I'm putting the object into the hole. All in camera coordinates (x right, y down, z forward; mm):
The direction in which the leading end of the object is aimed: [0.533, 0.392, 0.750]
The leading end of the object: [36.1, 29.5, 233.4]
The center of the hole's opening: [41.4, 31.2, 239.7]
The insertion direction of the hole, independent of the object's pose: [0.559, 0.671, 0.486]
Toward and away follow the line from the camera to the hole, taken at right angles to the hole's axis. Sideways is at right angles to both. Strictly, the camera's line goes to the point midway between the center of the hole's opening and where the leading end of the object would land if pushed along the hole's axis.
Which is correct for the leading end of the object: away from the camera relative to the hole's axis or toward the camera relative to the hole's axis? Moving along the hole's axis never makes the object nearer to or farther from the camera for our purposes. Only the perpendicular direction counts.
toward
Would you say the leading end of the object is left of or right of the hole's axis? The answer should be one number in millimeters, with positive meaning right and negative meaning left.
-3
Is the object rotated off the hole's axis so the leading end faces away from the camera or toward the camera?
away
